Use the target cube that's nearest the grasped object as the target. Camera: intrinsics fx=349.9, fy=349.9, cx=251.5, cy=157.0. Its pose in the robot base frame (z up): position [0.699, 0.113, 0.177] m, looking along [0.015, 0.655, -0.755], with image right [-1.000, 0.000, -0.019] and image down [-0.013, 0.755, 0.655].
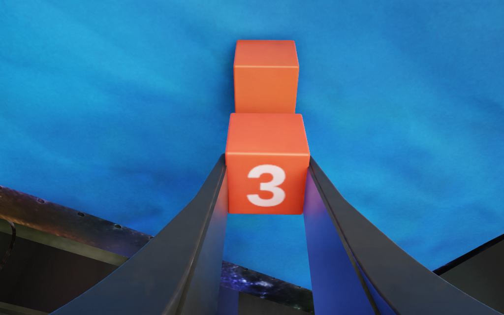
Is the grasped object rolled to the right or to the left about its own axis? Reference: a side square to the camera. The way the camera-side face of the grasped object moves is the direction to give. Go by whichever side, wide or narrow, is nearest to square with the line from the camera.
right
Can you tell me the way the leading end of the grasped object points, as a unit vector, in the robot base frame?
[0.00, 0.09, -1.00]
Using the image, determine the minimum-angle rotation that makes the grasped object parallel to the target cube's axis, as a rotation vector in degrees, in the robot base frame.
[-5, 0, 0]
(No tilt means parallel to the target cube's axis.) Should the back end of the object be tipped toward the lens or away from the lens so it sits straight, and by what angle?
Away from the lens, 5°
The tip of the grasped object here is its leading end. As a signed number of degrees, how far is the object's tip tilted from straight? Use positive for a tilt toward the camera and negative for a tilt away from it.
-5°
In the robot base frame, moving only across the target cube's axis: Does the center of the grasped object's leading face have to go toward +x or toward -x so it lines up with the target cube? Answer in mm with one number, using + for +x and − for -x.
-0.2
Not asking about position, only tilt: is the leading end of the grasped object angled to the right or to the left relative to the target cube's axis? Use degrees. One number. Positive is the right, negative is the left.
0
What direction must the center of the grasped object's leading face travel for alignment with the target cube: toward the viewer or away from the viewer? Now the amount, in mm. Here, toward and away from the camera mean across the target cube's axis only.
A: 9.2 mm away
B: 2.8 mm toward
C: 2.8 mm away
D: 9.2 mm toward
D
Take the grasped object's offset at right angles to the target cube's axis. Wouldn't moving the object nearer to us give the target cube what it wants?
Yes
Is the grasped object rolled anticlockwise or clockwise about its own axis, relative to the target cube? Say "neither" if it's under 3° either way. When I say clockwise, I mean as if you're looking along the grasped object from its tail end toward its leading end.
neither
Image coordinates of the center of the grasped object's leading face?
(265, 142)
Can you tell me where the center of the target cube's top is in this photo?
(265, 95)
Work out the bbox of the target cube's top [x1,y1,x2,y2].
[232, 65, 299, 121]
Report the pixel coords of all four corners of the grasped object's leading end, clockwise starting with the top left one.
(230, 111), (302, 112), (296, 169), (232, 168)
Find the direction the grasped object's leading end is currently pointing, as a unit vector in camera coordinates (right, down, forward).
[0.01, -0.58, 0.81]
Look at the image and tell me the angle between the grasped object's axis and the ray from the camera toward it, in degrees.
33
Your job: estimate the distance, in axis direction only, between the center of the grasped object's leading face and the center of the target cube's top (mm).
24.5
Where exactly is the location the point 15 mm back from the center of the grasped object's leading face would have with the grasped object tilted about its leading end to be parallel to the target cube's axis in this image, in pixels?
(265, 165)
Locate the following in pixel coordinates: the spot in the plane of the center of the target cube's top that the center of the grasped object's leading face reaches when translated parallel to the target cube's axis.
(264, 111)
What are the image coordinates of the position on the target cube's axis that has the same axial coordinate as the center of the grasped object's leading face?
(266, 125)
